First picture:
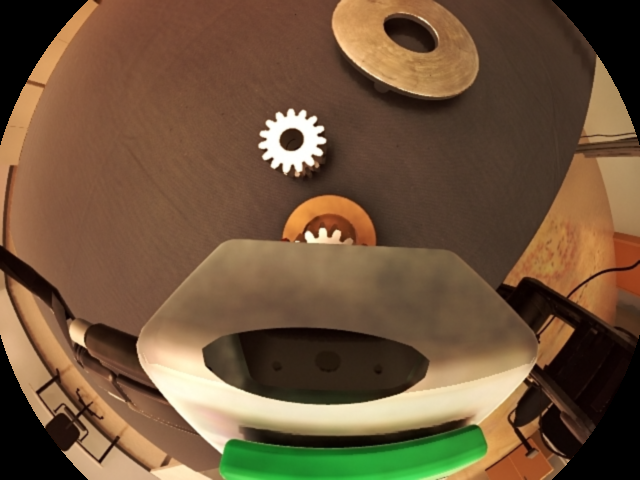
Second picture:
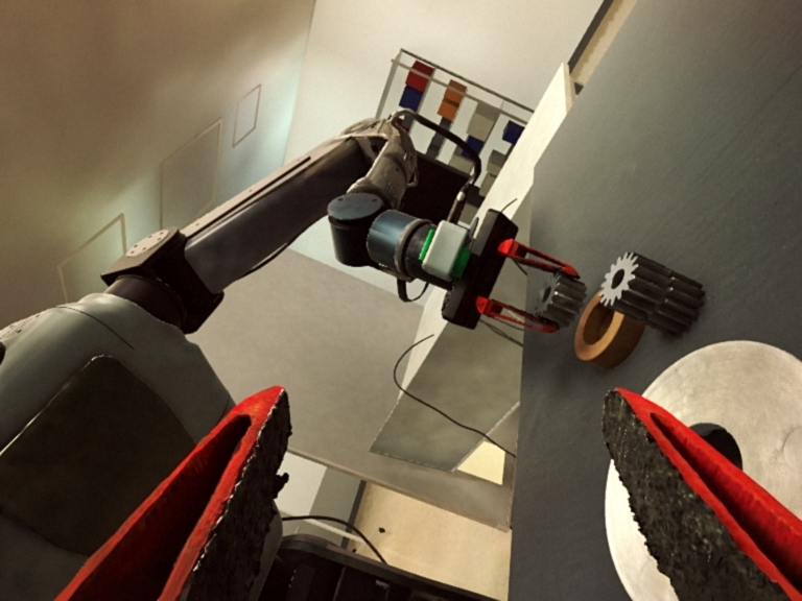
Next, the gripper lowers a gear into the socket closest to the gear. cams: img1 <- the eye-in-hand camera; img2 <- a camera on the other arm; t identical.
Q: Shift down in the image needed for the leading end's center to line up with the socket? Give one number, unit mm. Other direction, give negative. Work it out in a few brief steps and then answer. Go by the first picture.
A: Leading end at x=324, y=254, socket at x=329, y=243
Gap along the axis ≈ 24.4 mm
Pushed straight in, it lands at x=324, y=246
Its miss has a component of 3.8 px down in the image
Scale that way ≈ 1.3 px/mm
Offset = 3.8 / 1.3 = 2.9 mm
=> -2.9
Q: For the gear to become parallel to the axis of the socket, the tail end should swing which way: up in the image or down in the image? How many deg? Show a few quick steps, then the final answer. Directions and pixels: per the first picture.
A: Leading end at x=324, y=254
10 mm back along its center line: x=324, y=258
If it were straight, that would be at x=324, y=257
The difference has a component of 0.3 px down in the image
At about 1.59 px/mm, that's 0.3 / 1.59 = 0.2 mm
Its tail end leans asin(0.2 / 10) = 1° that way, so its leading end points up in the image
=> Up, 1°
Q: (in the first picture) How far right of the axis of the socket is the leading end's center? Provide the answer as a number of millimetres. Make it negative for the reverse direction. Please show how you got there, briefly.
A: Leading end at x=324, y=254, socket at x=329, y=243
Gap along the axis ≈ 24.4 mm
Pushed straight in, it lands at x=324, y=246
Its miss has a component of 5.0 px left
Scale that way ≈ 1.32 px/mm
Offset = 5.0 / 1.32 = 3.8 mm
=> -3.8
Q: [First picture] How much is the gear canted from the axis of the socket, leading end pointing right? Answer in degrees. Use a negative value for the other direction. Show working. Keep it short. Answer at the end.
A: Leading end at x=324, y=254
10 mm back along its center line: x=324, y=258
If it were straight, that would be at x=324, y=257
The difference has a component of 0.2 px right
At about 1.64 px/mm, that's 0.2 / 1.64 = 0.1 mm
Its tail end leans asin(0.1 / 10) = 1° that way, so its leading end points left
=> -1
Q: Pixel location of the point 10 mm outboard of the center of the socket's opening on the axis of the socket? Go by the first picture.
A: x=329, y=245
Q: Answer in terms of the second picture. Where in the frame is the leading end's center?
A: x=573, y=305
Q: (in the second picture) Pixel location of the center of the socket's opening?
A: x=598, y=321
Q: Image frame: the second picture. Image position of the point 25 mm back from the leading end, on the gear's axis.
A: x=546, y=294
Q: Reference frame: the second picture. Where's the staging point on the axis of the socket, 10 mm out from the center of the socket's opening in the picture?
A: x=587, y=316
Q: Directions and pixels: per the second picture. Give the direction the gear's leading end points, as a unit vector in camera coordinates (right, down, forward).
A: [0.92, 0.38, 0.05]
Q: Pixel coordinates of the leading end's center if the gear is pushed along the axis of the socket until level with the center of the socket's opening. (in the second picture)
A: x=598, y=316
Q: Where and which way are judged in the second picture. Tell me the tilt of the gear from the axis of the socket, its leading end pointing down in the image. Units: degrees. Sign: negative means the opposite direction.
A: -1
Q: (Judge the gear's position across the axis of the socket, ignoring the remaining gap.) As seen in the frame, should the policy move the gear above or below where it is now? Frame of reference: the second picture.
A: Below
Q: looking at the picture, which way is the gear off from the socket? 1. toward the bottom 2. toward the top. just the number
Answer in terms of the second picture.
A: 2
